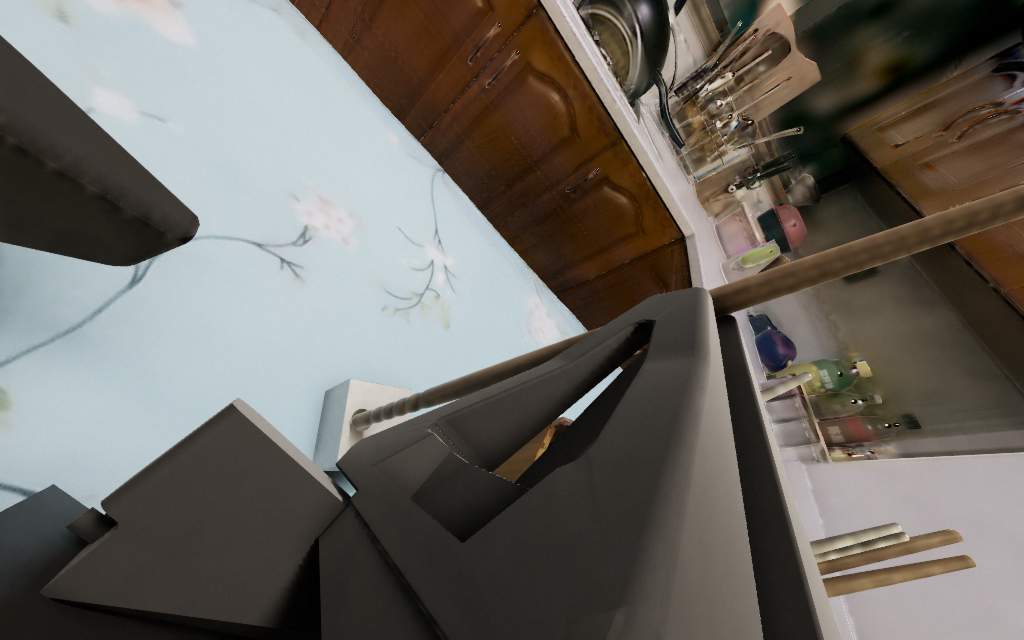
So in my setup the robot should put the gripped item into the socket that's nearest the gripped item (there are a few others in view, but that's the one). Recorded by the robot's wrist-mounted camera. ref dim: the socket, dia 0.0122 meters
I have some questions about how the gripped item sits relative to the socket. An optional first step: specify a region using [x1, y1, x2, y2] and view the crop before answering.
[290, 360, 390, 460]
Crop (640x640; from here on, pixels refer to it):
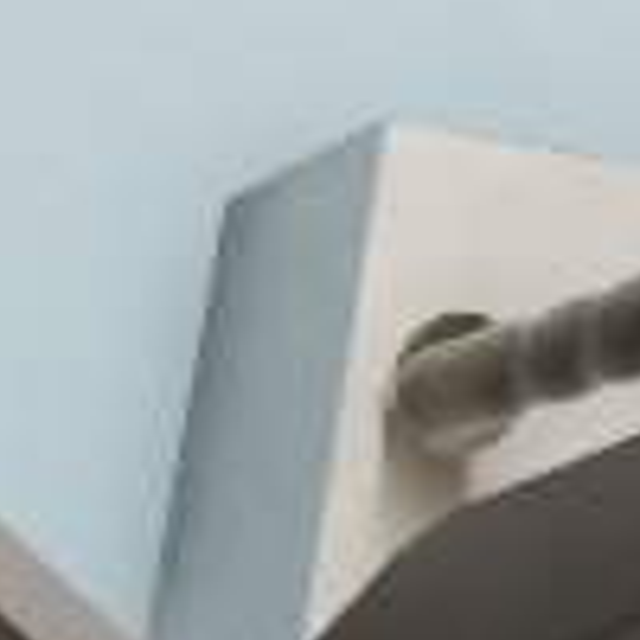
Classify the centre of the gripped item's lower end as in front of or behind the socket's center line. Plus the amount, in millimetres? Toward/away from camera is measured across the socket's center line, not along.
in front, 3.6 mm
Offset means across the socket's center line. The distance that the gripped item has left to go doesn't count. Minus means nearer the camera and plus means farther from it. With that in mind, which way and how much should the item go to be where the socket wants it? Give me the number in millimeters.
+3.6 mm
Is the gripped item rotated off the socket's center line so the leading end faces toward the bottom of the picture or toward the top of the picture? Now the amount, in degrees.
0 degrees
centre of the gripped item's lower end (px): [435, 395]
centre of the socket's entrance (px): [461, 383]
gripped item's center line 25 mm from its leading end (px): [577, 348]
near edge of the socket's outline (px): [393, 406]
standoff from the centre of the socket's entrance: 2.4 mm
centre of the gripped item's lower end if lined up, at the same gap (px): [474, 379]
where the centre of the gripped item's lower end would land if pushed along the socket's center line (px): [422, 399]
